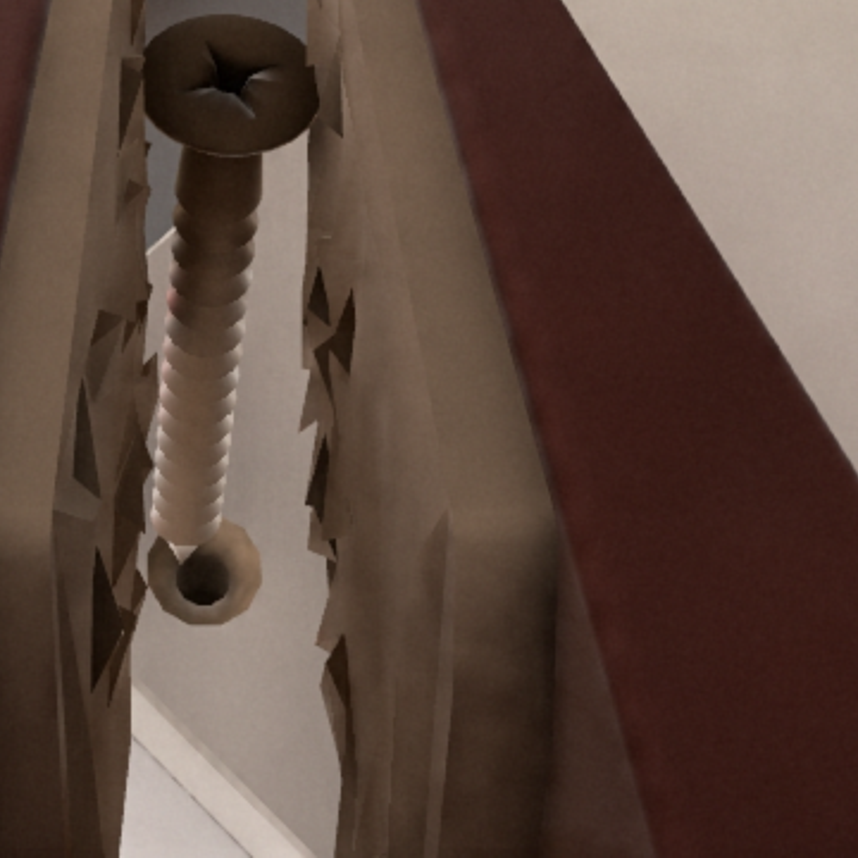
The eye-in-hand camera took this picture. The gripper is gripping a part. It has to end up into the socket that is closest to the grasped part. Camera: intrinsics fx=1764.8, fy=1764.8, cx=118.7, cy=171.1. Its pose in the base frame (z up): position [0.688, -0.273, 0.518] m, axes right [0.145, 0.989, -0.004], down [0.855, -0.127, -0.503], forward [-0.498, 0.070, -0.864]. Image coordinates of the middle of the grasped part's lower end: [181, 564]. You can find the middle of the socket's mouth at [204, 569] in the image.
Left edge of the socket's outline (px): [155, 563]
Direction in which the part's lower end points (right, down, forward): [-0.02, 0.67, 0.74]
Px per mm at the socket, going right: 15.1
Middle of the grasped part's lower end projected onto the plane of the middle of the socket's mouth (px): [171, 673]
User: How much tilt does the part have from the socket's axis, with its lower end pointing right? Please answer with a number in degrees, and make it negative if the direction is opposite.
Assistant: -0.1
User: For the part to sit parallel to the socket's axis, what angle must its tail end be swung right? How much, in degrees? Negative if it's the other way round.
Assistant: -0.1
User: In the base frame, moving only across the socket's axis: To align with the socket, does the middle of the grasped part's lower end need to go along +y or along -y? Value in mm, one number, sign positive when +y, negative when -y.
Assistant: 3
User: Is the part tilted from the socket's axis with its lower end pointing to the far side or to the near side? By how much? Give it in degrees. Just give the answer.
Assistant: Near side, 12.2 degrees
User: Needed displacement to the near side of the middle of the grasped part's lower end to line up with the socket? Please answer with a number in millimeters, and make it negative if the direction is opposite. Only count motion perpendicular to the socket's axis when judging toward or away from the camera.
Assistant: -7
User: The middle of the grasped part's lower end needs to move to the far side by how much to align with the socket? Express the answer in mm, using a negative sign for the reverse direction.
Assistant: 7
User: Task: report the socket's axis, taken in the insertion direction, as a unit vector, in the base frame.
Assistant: [0.00, 0.00, -1.00]
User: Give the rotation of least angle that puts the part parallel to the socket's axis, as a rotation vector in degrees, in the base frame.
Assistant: [3, 12, 0]
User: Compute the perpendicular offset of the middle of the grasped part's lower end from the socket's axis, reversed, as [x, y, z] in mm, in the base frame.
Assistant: [-6.5, 3.2, 0.0]
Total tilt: 12.2 degrees
